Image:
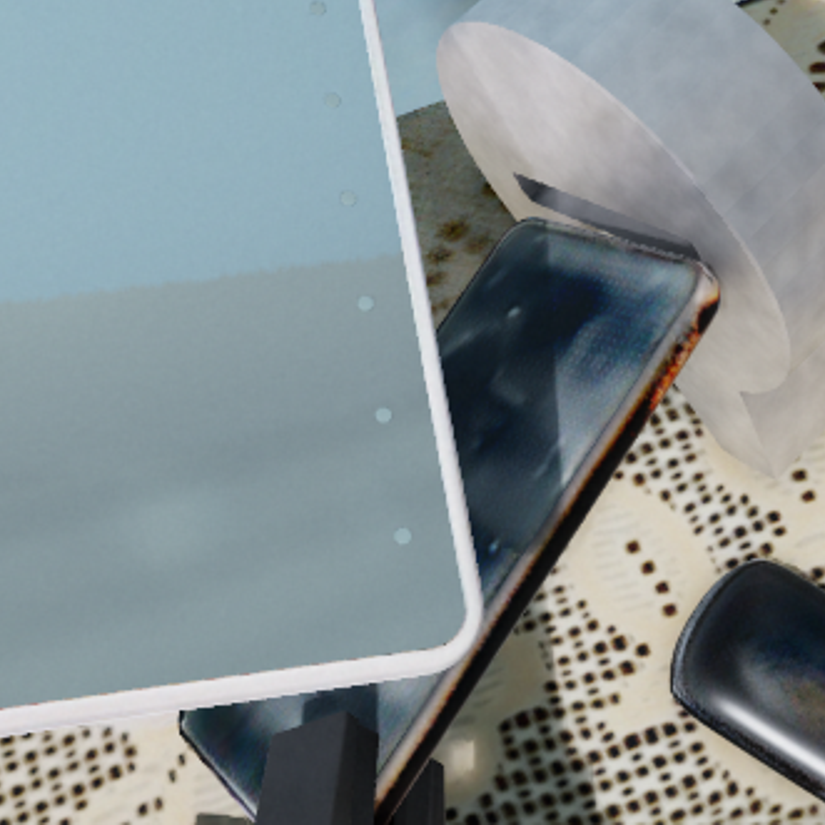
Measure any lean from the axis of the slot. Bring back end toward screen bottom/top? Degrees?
Toward screen top, 12°
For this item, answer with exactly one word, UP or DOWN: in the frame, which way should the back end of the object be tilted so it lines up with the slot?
UP
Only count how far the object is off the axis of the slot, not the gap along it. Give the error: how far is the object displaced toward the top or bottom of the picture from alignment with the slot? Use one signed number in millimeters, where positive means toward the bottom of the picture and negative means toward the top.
+7.9 mm
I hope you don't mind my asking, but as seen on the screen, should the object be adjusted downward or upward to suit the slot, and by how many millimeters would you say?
Upward, 7.9 mm
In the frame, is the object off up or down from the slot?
down
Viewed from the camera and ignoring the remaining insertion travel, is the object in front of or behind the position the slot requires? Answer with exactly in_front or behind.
in_front
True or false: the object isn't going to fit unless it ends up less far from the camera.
False
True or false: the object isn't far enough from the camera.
True
